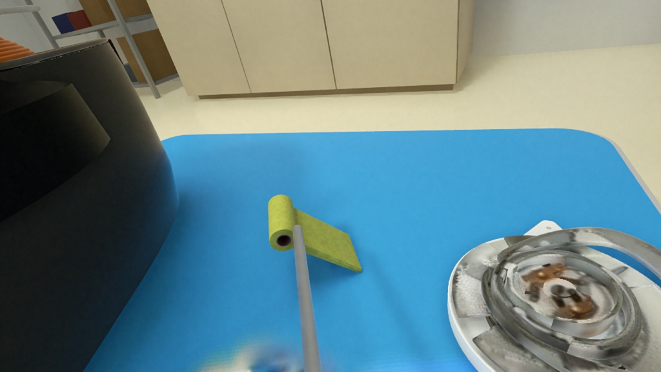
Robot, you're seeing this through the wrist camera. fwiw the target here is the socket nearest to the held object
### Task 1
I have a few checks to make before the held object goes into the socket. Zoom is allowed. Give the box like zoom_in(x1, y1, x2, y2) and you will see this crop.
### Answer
zoom_in(230, 180, 330, 280)
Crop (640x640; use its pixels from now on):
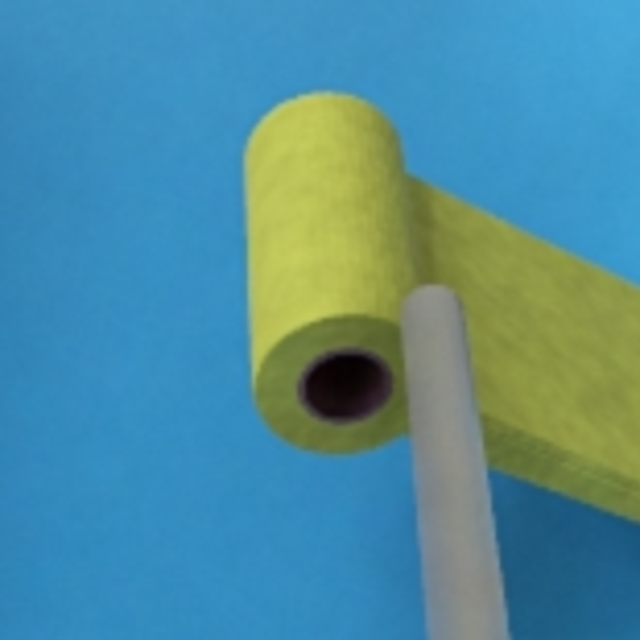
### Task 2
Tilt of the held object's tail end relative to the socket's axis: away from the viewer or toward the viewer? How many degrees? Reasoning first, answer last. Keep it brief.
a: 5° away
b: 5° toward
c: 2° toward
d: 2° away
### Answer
If it were straight, the held object would be seen about 38° from end-on
It's seen about 33° from end-on
Its tail end leans 38 - 33 = 5° toward the viewer, so its leading end points away from the viewer
=> b
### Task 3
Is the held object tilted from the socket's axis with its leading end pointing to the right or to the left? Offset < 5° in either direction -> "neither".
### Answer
neither
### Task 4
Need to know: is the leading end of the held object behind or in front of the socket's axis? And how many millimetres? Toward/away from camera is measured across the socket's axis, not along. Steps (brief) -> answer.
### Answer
Leading end at (431, 309), socket at (345, 386)
Gap along the axis ≈ 1.4 mm
Pushed straight in, it lands at (430, 300)
Its miss has a component of 72.7 px toward the viewer
Scale that way ≈ 8.17 px/mm
Offset = 72.7 / 8.17 = 8.9 mm
=> in front, 8.9 mm
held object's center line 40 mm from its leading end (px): (465, 591)
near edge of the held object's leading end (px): (428, 282)
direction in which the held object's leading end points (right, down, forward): [-0.16, -0.42, 0.89]
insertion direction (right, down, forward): [-0.19, -0.50, 0.85]
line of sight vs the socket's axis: 40°
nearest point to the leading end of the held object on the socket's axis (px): (346, 395)
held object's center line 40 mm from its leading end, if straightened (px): (482, 627)
